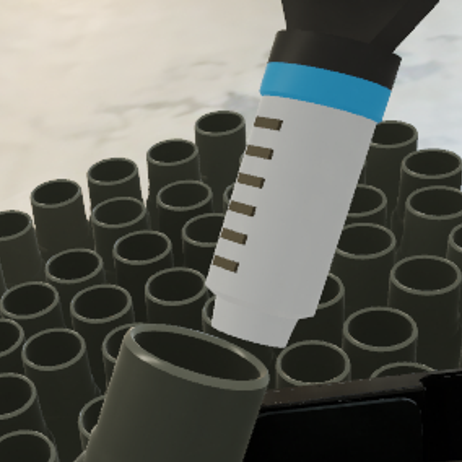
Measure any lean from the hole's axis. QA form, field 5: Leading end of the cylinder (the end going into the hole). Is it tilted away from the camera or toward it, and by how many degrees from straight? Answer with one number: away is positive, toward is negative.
-7°
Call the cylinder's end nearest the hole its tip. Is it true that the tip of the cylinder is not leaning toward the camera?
No
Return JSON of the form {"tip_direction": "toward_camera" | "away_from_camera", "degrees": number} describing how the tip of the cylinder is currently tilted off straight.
{"tip_direction": "toward_camera", "degrees": 7}
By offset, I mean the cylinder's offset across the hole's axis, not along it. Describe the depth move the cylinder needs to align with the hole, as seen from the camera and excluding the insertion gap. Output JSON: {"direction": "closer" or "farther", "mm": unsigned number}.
{"direction": "farther", "mm": 5.4}
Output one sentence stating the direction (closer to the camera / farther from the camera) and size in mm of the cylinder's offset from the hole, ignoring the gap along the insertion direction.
The cylinder is 5.4 mm closer to the camera.
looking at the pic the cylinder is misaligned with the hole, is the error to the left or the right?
to the right
